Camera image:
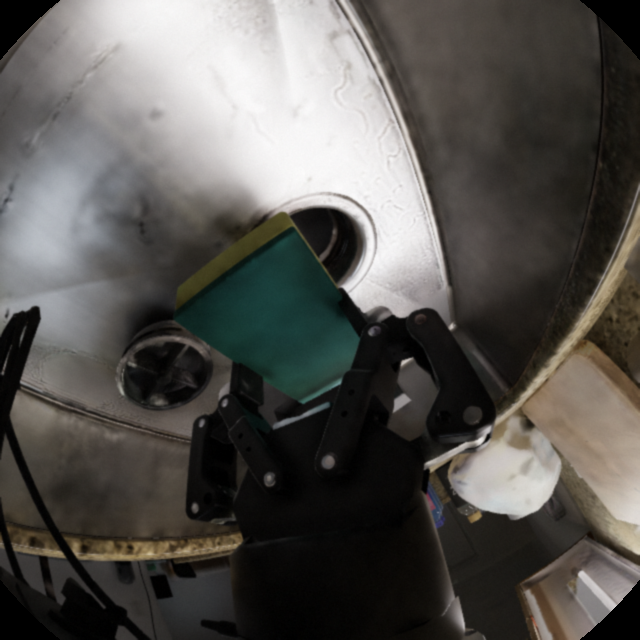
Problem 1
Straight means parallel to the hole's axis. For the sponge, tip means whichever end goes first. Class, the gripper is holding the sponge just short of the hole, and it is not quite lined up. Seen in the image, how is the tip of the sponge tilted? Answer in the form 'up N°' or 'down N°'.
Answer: down 5°
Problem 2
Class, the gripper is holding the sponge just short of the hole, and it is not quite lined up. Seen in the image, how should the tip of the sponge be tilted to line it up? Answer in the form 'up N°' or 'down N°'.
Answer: up 5°
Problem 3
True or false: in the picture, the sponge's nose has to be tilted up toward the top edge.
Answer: True
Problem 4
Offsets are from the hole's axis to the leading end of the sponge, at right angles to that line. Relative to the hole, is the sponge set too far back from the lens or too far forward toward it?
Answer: Too far forward toward the lens, 11.1 mm.
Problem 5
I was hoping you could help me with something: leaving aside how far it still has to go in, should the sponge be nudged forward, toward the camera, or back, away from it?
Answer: back
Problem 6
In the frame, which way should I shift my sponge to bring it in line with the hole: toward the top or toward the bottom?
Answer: bottom
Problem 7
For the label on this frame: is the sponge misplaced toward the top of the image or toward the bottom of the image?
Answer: Top
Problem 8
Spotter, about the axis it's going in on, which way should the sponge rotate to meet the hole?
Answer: Counterclockwise
